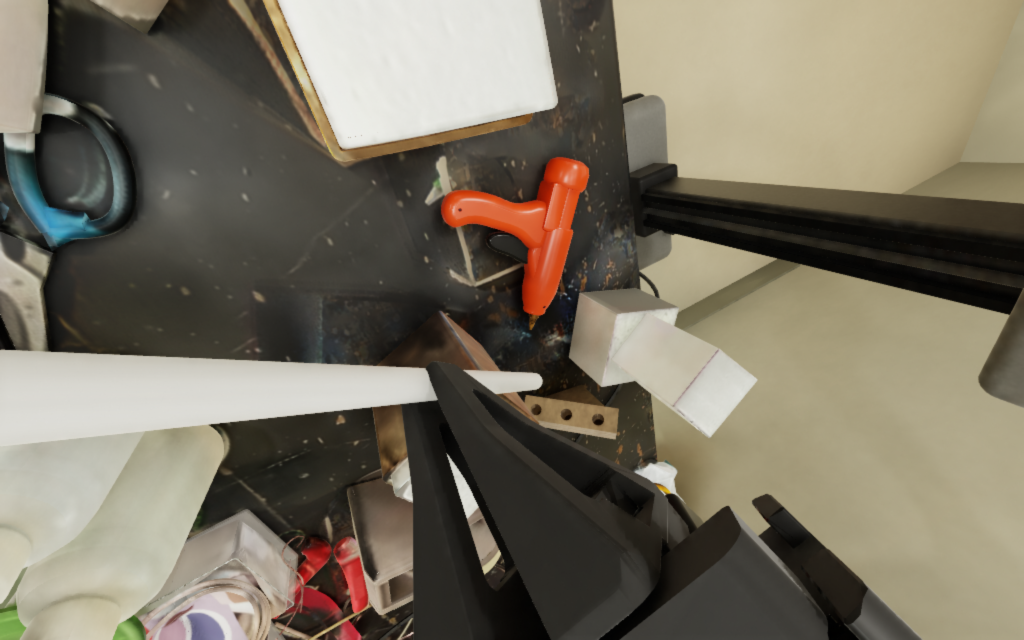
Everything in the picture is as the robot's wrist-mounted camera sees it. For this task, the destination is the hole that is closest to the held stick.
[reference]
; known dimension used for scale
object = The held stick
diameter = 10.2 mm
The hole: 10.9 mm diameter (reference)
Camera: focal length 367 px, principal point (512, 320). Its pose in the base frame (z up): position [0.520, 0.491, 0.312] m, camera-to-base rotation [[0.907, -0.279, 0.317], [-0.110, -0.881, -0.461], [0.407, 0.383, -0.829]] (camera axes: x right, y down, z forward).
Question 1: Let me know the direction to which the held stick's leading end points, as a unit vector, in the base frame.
[0.56, -0.59, -0.57]

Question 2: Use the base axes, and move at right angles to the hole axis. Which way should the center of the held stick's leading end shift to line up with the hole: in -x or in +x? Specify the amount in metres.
+x, 0.0047 m

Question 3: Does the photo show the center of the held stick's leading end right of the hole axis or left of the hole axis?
Left

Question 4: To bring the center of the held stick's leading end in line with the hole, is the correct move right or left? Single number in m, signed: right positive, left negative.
0.0056

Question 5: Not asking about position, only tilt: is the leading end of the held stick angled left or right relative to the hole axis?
Right

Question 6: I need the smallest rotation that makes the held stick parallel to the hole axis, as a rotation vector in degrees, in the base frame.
[-8, 3, -12]

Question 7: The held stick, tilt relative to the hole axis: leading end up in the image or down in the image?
Up

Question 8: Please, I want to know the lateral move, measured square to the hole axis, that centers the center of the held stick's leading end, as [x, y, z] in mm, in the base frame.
[4.7, 0.4, 3.0]
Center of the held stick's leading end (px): (534, 381)
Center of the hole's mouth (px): (566, 414)
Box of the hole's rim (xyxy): [560, 408, 572, 420]
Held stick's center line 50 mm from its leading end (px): (506, 382)
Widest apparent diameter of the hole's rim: 12 px
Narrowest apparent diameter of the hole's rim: 11 px
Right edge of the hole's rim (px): (572, 414)
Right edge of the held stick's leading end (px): (542, 380)
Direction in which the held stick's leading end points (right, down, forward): [0.34, 0.15, 0.93]
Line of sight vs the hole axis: 10 degrees

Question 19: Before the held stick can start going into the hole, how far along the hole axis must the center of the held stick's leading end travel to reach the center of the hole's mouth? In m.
Can't tell exactly when looking along the axis: about 0.1120 to 0.1500 m. A look from the side would settle it.
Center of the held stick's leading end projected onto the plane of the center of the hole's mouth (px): (560, 414)
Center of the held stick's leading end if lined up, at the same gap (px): (543, 380)
